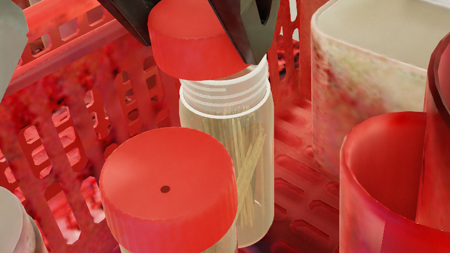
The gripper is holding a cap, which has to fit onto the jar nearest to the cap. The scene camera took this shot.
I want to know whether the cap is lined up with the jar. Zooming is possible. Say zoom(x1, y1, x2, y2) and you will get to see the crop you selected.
zoom(110, 0, 280, 170)
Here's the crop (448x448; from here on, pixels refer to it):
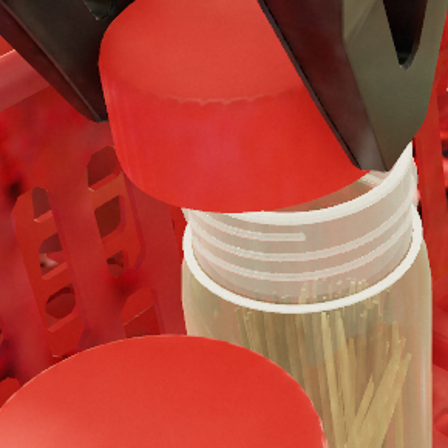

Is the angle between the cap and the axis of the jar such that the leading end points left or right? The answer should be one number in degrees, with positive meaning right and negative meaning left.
4

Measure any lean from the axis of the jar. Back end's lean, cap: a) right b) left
b

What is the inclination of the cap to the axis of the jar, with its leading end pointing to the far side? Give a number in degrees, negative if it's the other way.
-1

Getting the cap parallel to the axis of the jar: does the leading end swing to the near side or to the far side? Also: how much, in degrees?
Far side, 1 degree

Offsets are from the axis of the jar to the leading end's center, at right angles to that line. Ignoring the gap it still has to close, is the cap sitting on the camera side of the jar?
No

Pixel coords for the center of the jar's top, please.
(295, 148)

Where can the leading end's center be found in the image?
(261, 126)

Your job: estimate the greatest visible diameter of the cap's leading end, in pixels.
293 px

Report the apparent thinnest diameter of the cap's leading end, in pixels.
158 px

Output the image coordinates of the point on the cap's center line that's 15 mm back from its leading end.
(245, 35)

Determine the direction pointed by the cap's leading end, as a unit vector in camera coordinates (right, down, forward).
[0.12, 0.75, 0.65]

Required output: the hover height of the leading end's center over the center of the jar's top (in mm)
3.9 mm

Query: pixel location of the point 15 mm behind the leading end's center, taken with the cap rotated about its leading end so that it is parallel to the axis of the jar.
(252, 35)

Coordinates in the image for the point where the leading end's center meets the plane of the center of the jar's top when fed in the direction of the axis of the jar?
(263, 148)

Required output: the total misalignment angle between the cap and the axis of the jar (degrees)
4 degrees
